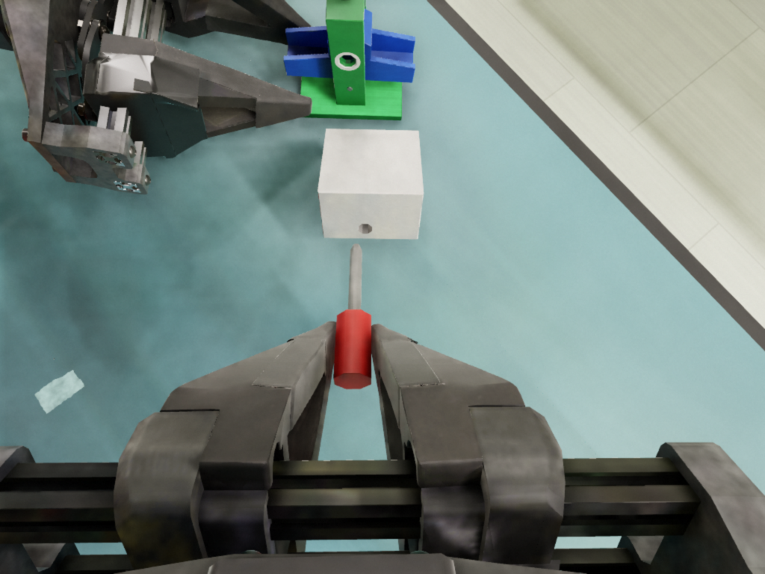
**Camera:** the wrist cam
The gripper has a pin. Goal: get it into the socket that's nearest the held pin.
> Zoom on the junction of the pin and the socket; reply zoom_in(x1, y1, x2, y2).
zoom_in(290, 210, 420, 340)
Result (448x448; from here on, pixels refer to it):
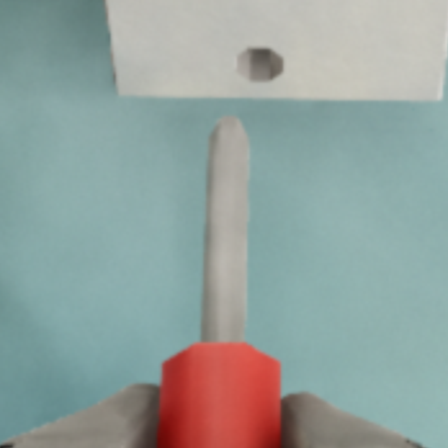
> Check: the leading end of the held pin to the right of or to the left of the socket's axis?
Left
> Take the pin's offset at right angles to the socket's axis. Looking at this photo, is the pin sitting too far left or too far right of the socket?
It's sitting too far left.
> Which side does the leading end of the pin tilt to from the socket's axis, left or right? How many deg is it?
1 degree left
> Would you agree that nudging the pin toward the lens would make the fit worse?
Yes
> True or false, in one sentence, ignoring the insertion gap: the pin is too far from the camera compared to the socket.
False, it is not too far from the camera.
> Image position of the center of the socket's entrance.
[259, 64]
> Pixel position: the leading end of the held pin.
[229, 120]
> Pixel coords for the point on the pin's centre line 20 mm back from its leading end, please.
[225, 245]
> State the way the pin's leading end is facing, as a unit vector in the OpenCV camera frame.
[-0.02, -0.80, 0.60]
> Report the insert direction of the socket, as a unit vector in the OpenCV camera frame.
[0.00, -0.80, 0.60]
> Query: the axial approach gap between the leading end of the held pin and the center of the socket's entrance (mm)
12.7
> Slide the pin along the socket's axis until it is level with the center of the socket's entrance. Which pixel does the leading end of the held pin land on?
[232, 48]
